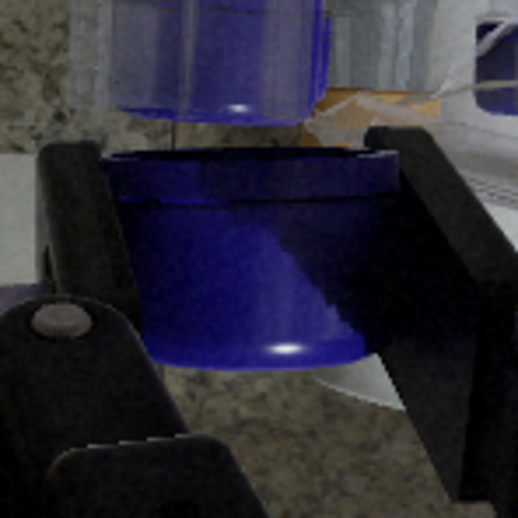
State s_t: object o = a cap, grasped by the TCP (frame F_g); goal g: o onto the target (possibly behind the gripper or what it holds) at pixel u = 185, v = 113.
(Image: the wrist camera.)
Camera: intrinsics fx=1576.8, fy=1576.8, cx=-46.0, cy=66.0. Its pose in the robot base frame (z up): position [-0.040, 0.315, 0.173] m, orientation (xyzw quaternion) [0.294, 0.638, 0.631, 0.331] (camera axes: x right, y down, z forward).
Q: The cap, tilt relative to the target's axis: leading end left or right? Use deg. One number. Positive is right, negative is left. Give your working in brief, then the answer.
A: Leading end at [242, 153]
20 mm back along its center line: [247, 350]
If it were straight, that would be at [232, 349]
The difference has a component of 15.2 px right
At about 10.0 px/mm, that's 15.2 / 10.0 = 1.5 mm
Its tail end leans asin(1.5 / 20) = 4° that way, so its leading end points left
Final answer: -4
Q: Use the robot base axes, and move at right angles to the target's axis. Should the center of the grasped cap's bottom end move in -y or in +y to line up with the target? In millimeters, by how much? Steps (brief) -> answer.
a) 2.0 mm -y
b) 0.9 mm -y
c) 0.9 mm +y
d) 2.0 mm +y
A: Move right ≈ -6.1 mm, along [-0.73, 0.68, 0.00]
Move away from the camera ≈ 8.4 mm, along [0.68, 0.73, 0.00]
y: -6.1 × 0.68 + 8.4 × 0.73 = 2.0 mm
Final answer: d
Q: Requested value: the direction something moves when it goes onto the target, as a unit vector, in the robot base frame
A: [0.00, 0.00, -1.00]
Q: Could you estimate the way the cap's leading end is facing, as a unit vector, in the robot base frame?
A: [0.06, -0.04, -1.00]
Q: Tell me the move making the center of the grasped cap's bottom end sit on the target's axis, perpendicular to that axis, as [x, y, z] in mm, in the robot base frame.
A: [10.2, 2.0, 0.0]
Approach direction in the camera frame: [0.05, -1.00, -0.01]
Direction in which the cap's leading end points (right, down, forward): [-0.02, -1.00, 0.01]
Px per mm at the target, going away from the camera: 0.4
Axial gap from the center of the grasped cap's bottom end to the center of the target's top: 3.5 mm
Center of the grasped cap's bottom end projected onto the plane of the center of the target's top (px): [244, 119]
